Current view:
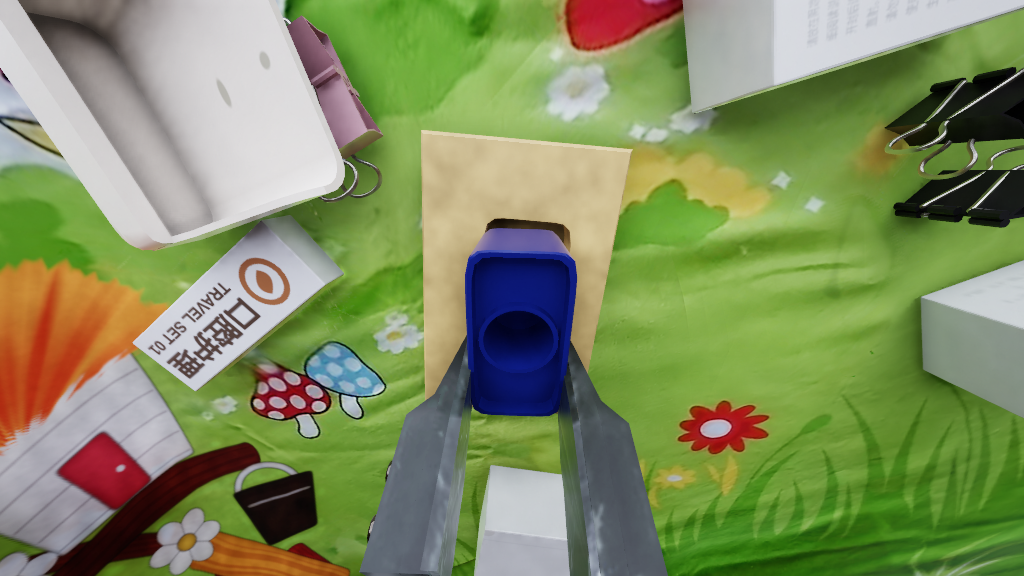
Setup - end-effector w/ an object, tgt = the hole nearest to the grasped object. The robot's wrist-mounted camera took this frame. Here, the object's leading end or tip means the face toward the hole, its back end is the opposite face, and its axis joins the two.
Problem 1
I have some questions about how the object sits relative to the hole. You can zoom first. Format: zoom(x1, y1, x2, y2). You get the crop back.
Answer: zoom(430, 160, 680, 410)
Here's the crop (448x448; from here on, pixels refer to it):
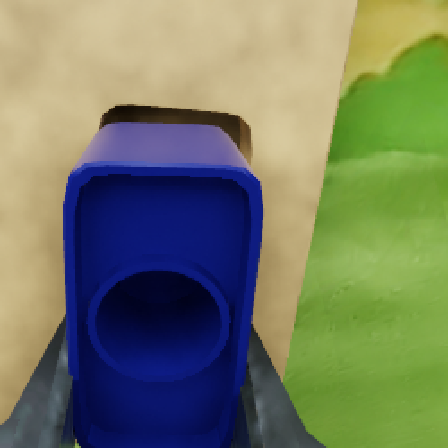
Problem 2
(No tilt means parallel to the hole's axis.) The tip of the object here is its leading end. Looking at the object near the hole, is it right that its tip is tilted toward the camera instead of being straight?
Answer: Yes
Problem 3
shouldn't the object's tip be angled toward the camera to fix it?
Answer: no
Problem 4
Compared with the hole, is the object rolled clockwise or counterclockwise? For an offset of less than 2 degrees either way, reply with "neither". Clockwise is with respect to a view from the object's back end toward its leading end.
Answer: counterclockwise
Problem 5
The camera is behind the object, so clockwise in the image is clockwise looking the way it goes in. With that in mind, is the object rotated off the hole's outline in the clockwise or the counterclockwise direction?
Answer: It's rotated off in the counterclockwise direction.
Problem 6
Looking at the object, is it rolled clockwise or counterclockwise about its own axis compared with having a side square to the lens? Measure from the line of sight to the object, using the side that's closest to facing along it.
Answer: clockwise
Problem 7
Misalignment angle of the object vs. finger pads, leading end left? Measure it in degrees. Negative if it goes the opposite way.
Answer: 0
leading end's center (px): (158, 249)
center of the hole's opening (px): (163, 247)
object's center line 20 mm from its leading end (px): (158, 312)
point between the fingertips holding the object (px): (156, 304)
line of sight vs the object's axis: 27 degrees
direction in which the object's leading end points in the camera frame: [0.02, -0.42, 0.91]
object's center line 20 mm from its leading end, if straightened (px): (159, 302)
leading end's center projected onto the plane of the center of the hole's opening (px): (158, 245)
